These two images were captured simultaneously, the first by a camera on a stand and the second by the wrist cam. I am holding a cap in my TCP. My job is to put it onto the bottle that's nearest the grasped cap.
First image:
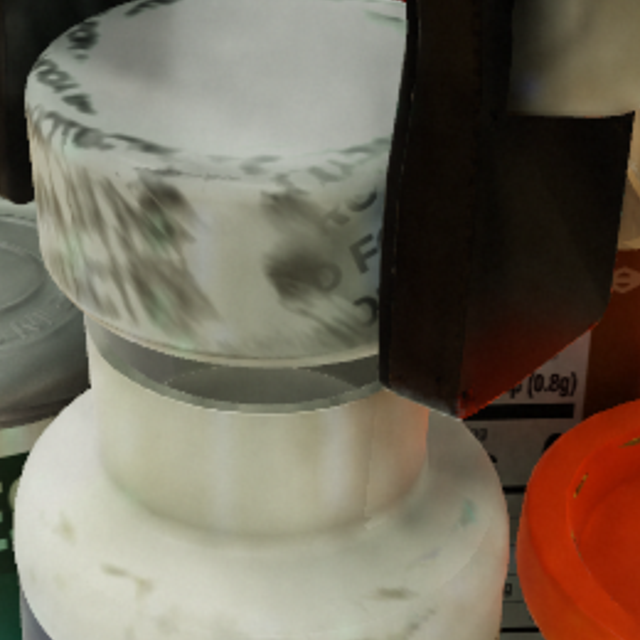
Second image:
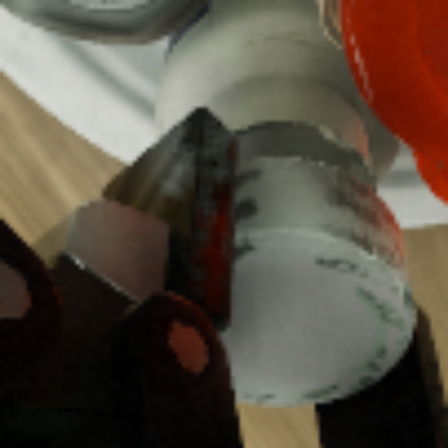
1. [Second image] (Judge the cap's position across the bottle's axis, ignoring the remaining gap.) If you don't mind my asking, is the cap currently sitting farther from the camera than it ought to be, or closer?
farther

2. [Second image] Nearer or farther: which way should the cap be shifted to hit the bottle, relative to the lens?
Nearer

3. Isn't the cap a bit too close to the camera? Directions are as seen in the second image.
No
